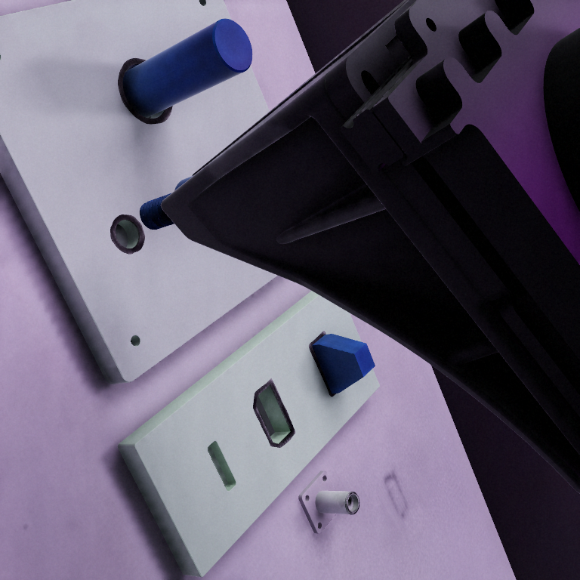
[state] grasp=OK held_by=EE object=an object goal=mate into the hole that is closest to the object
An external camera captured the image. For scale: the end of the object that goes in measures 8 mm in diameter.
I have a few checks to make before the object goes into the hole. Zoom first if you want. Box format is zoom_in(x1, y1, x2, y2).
zoom_in(20, 130, 200, 310)
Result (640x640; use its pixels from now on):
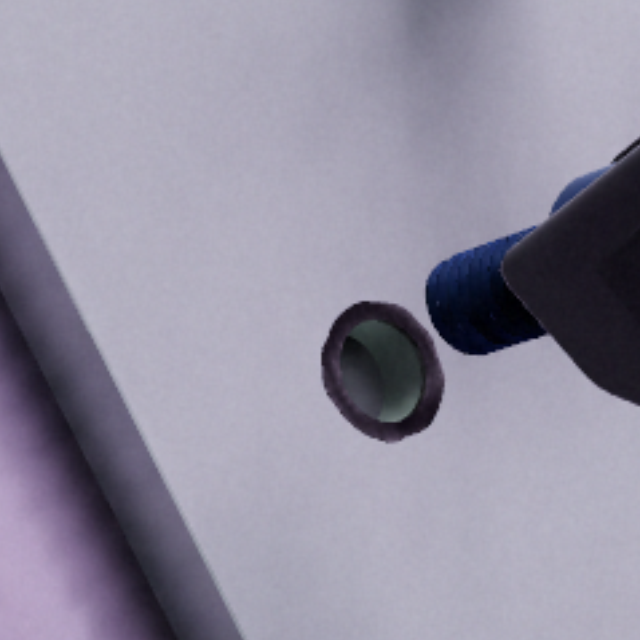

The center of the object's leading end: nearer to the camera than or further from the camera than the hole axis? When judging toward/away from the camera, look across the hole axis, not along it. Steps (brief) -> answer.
Leading end at [466, 306], hole at [384, 370]
Gap along the axis ≈ 24.5 mm
Pushed straight in, it lands at [287, 366]
Its miss has a component of 90.0 px nearer to the camera
Scale that way ≈ 9.45 px/mm
Offset = 90.0 / 9.45 = 9.5 mm
So: Nearer

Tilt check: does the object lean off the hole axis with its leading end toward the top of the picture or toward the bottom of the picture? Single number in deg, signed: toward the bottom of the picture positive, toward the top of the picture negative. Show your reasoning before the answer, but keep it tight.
Leading end at [466, 306]
10 mm back along its center line: [548, 278]
If it were straight, that would be at [547, 278]
The difference has a component of 0.2 px toward the top of the picture
At about 13.32 px/mm, that's 0.2 / 13.32 = 0.0 mm
Its rear end leans asin(0.0 / 10) = 0° that way
So: 0
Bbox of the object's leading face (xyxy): [425, 255, 506, 356]
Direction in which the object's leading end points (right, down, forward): [-0.74, 0.15, 0.65]
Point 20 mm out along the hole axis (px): [529, 323]
